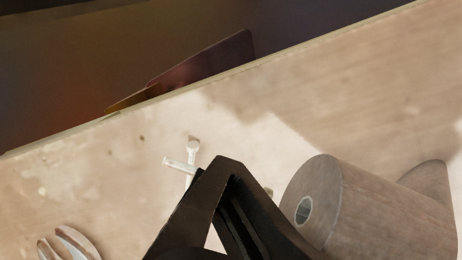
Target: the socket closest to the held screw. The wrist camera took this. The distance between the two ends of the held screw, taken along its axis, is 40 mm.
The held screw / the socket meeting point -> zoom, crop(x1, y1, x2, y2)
crop(240, 150, 340, 250)
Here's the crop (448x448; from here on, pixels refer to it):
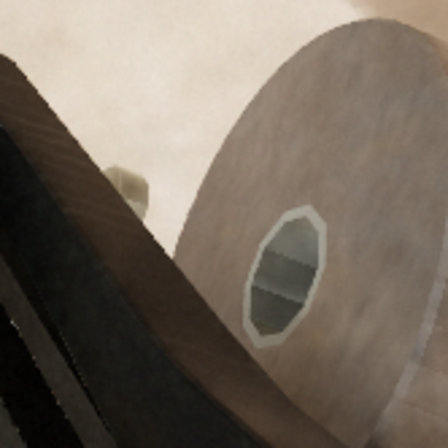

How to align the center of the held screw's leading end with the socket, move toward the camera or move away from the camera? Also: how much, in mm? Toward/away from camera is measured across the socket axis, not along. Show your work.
Leading end at x=131, y=214, socket at x=283, y=276
Gap along the axis ≈ 11.5 mm
Pushed straight in, it lands at x=254, y=261
Its miss has a component of 32.2 px away from the camera
Scale that way ≈ 5.67 px/mm
Offset = 32.2 / 5.67 = 5.7 mm
So: Toward, 5.7 mm

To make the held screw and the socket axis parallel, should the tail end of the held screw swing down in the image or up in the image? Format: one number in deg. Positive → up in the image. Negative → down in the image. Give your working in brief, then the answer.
Leading end at x=131, y=214
10 mm back along its center line: x=19, y=175
If it were straight, that would be at x=20, y=171
The difference has a component of 3.5 px down in the image
At about 12.78 px/mm, that's 3.5 / 12.78 = 0.3 mm
Its tail end leans asin(0.3 / 10) = 2° that way, so its leading end points up in the image
So: 2
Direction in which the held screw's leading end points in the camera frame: [0.91, 0.35, 0.25]
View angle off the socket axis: 63°
